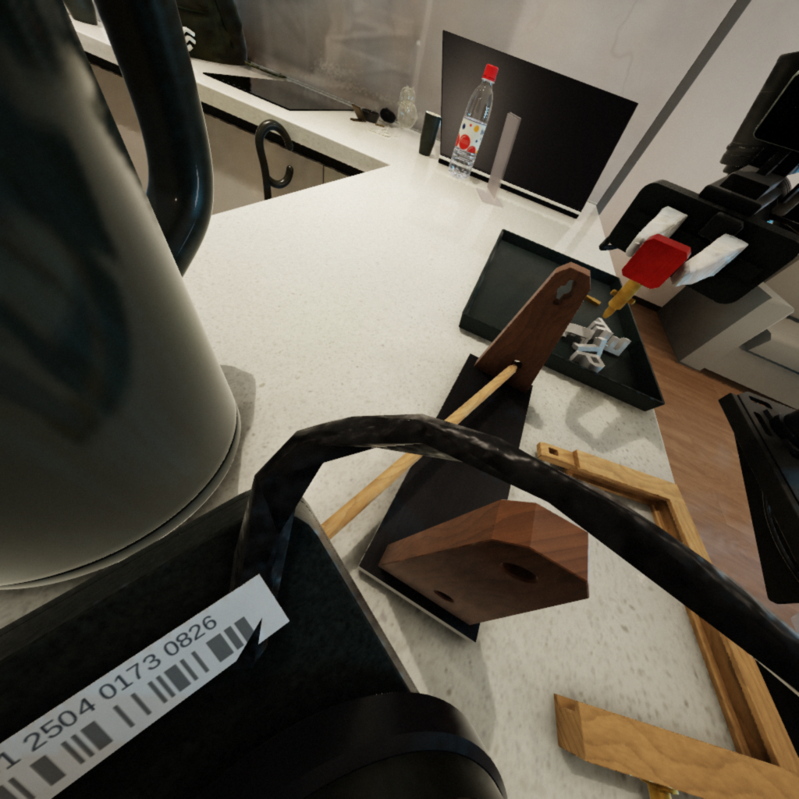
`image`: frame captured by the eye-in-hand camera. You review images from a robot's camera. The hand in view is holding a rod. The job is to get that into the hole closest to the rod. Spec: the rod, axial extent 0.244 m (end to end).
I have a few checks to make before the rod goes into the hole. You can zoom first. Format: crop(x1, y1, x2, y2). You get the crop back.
crop(480, 340, 580, 440)
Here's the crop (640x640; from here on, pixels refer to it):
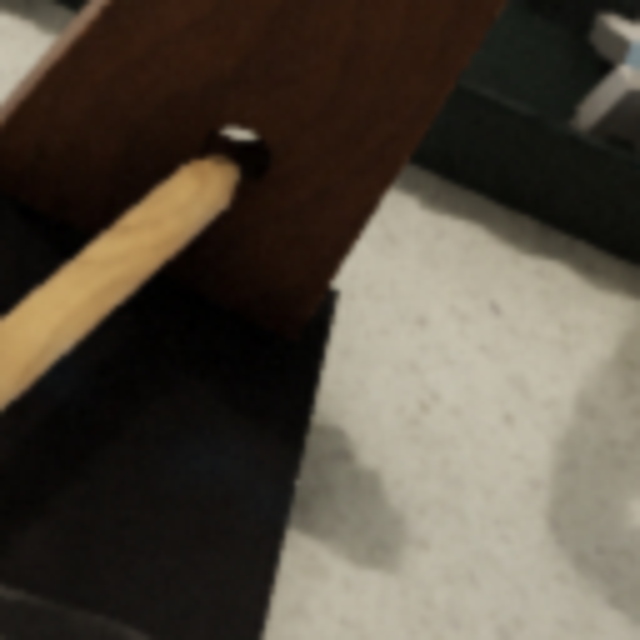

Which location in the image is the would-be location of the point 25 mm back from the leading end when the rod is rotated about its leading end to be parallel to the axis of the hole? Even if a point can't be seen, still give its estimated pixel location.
(186, 279)

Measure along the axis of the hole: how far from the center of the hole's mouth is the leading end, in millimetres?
4.3 mm

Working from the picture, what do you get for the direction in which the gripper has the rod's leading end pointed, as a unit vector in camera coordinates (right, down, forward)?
[0.68, -0.45, 0.58]

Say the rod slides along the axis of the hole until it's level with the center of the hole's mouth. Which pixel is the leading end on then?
(226, 155)

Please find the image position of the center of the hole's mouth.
(232, 156)

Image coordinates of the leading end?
(220, 172)

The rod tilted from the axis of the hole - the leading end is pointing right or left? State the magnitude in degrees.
16 degrees right

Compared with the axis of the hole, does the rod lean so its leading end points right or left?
right

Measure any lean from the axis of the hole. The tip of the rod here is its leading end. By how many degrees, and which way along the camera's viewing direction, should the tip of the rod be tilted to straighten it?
7° toward the camera

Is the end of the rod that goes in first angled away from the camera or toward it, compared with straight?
away
